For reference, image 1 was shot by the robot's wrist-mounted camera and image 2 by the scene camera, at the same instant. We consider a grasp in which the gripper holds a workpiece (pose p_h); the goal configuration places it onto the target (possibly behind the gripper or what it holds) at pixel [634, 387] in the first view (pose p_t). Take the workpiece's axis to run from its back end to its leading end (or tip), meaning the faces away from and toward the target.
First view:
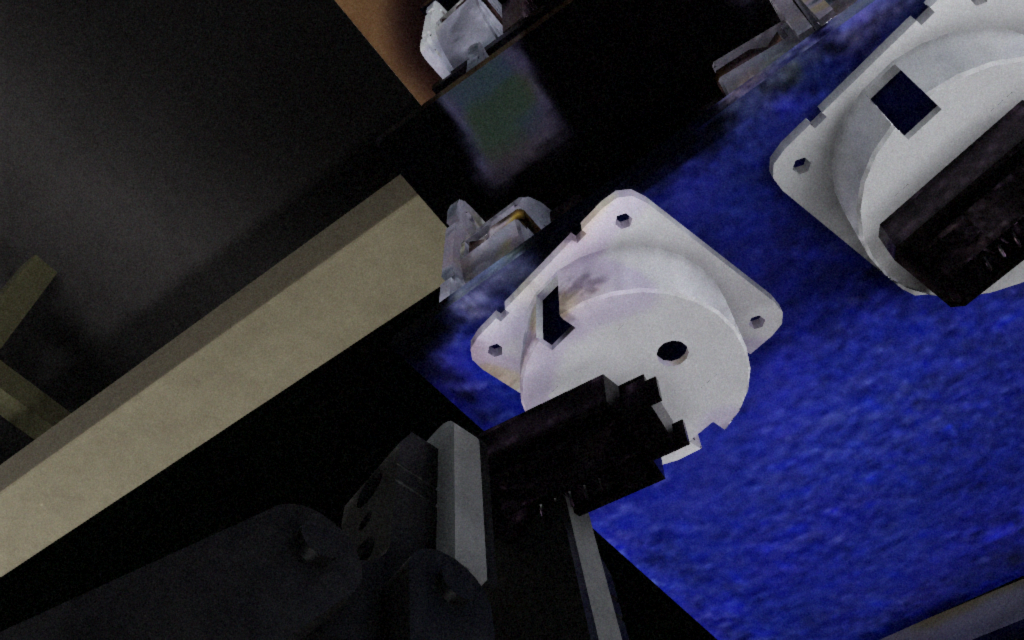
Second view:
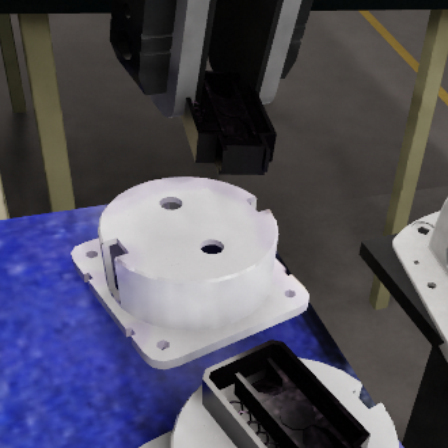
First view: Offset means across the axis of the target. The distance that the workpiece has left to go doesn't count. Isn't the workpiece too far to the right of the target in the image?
No
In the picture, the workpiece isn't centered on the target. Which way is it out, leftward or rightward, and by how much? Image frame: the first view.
Leftward, 12.8 mm
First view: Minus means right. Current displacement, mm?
12.8 mm
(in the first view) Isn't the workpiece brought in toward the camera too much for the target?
Yes
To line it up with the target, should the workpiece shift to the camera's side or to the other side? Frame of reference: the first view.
the other side
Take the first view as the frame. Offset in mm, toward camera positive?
5.1 mm
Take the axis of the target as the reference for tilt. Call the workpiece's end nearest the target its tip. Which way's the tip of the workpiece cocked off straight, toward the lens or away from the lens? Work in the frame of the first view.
Away
